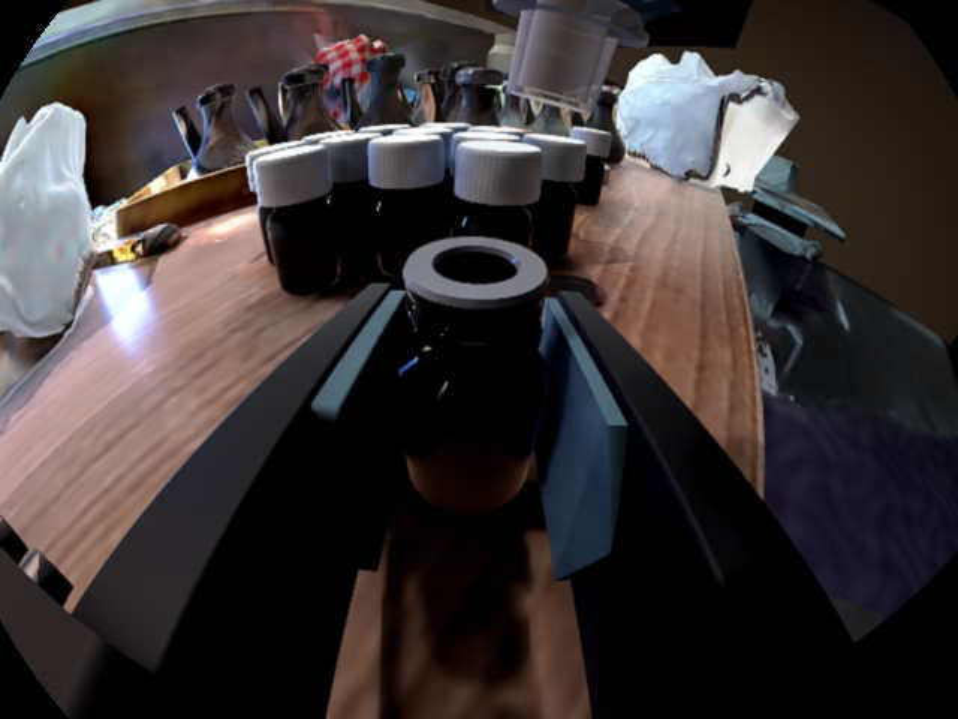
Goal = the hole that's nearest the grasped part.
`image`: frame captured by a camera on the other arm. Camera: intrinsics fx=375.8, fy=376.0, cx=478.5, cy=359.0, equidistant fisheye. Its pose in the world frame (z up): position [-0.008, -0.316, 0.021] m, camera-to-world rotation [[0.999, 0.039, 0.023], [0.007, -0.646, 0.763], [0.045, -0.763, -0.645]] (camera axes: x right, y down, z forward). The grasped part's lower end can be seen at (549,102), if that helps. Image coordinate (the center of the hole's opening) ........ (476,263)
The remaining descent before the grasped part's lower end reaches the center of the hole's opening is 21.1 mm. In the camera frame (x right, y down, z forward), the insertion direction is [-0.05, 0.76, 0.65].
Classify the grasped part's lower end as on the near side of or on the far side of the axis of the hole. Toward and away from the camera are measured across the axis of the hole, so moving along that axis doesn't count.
Far side
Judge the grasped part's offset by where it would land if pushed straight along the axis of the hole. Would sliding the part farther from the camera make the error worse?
Yes
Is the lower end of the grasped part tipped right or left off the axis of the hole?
Left
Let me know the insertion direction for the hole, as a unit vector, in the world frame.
[0.00, 0.00, -1.00]
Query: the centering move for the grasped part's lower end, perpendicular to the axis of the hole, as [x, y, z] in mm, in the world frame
[-7.3, -0.6, 0.0]
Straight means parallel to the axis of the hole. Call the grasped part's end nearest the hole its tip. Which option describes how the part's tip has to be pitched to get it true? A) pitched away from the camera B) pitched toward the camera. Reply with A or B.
B
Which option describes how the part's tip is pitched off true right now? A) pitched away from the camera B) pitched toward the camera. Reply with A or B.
A
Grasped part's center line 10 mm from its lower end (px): (570,23)
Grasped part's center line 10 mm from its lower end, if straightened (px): (556,21)
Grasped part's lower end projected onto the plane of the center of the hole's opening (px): (531,264)
